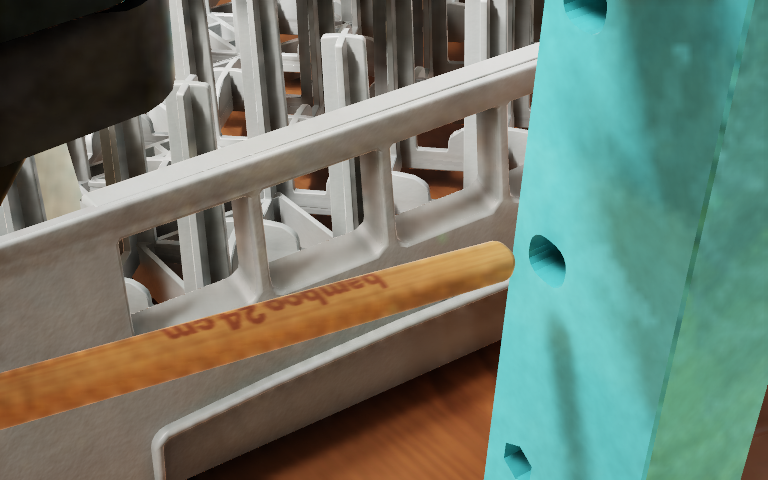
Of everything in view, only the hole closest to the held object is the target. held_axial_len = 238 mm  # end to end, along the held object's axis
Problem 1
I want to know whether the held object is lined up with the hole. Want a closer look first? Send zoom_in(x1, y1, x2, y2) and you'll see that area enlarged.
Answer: zoom_in(390, 130, 650, 390)
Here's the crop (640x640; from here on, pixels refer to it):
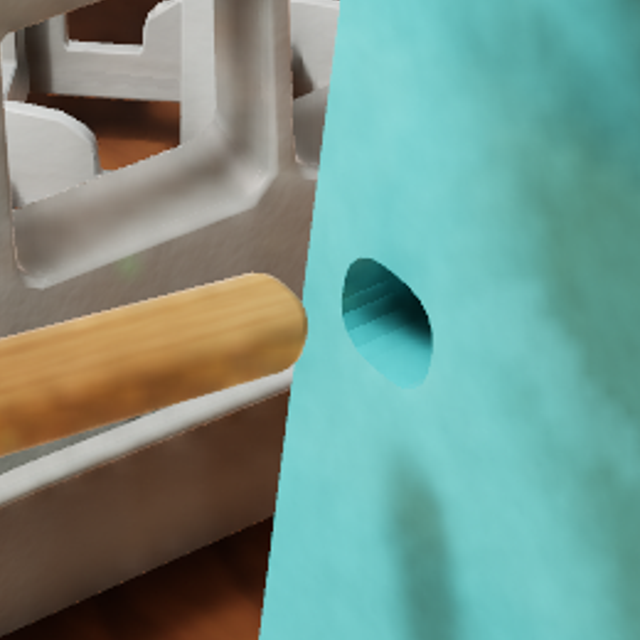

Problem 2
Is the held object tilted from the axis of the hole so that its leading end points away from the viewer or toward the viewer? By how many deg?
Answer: 7.2° away

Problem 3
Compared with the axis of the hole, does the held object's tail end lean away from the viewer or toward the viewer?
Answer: Toward

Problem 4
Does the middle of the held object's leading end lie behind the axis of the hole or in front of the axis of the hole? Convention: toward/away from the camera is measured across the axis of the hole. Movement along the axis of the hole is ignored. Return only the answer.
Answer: In front

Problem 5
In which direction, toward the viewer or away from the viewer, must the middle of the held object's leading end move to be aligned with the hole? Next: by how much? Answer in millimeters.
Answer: 3 mm away

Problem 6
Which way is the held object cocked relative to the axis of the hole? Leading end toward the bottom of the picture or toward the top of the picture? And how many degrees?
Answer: 6.0° down

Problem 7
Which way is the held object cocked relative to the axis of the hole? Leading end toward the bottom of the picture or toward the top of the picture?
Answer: Down
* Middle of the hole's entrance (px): [386, 323]
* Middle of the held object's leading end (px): [281, 318]
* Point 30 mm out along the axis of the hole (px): [72, 463]
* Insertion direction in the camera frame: [0.81, -0.33, 0.49]
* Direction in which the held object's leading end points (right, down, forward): [0.79, -0.20, 0.58]
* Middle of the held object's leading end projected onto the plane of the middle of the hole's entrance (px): [390, 270]
